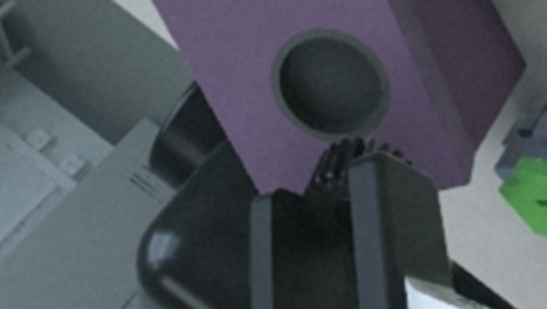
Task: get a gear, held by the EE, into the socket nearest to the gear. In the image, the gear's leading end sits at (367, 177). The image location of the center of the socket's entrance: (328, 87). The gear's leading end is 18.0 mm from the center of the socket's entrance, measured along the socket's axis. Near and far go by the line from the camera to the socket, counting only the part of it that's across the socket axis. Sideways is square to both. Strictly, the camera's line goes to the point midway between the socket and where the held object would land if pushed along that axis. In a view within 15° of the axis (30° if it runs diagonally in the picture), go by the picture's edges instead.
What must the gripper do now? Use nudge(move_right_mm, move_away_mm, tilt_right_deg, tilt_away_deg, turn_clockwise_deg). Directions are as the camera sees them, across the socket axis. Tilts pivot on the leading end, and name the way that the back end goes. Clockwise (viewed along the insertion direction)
nudge(-16.9, -3.8, -4, -6, 0)

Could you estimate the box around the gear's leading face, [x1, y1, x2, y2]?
[317, 135, 419, 215]

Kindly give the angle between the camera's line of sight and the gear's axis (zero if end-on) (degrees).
43 degrees

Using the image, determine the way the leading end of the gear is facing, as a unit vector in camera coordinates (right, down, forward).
[0.26, -0.55, 0.79]

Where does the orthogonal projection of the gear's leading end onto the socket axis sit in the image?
(303, 124)

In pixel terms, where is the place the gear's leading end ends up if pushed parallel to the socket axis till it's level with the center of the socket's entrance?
(386, 135)
